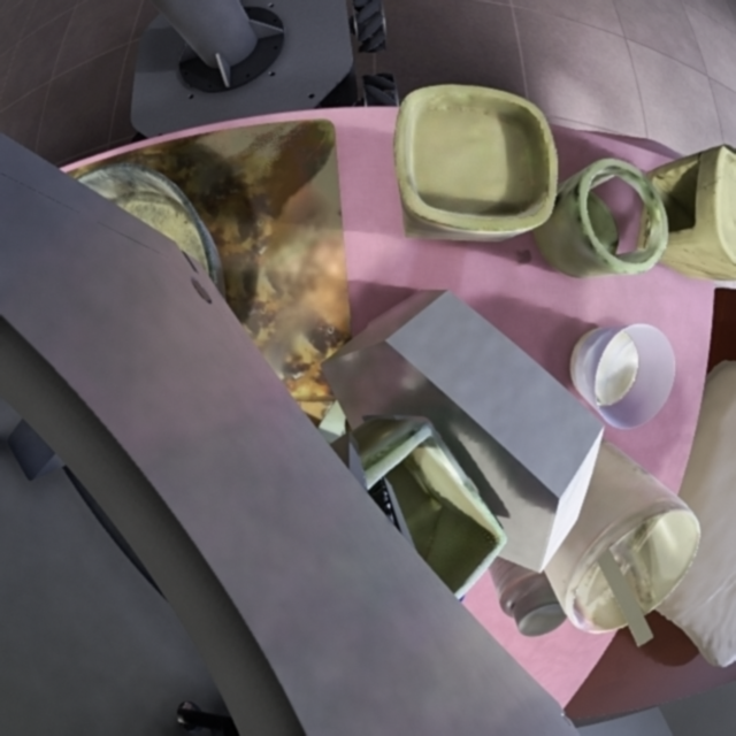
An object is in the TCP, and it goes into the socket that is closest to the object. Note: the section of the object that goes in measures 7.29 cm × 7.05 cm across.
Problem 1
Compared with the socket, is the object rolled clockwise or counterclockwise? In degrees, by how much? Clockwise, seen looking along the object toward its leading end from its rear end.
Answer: 3.0° counterclockwise

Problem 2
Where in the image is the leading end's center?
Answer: (434, 474)

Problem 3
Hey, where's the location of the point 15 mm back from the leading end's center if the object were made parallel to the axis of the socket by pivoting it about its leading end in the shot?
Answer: (413, 496)

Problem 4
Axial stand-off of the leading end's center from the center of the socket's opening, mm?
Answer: 5.7 mm

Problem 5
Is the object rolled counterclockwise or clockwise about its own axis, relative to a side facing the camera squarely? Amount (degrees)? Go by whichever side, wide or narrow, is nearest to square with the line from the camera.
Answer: 26.7° clockwise

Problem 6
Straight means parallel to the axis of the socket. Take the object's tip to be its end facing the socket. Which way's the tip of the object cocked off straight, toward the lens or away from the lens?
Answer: Toward

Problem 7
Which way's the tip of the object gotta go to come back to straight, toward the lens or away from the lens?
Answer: Away

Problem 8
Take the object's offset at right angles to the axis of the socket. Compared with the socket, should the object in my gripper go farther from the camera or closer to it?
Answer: It should go farther from the camera.

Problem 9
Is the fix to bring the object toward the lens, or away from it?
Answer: Away from the lens, 20.8 mm.

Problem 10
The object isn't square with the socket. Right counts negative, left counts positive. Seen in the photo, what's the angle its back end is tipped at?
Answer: 3.3°

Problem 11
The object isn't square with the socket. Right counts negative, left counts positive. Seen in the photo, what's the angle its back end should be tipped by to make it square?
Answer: -3.3°

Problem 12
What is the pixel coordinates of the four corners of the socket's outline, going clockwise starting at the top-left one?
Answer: (358, 413), (427, 416), (507, 533), (426, 503)

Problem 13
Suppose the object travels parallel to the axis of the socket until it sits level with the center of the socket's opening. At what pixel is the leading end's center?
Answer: (442, 466)

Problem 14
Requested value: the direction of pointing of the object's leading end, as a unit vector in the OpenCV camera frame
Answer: [0.75, -0.57, 0.33]

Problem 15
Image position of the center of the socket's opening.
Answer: (427, 470)
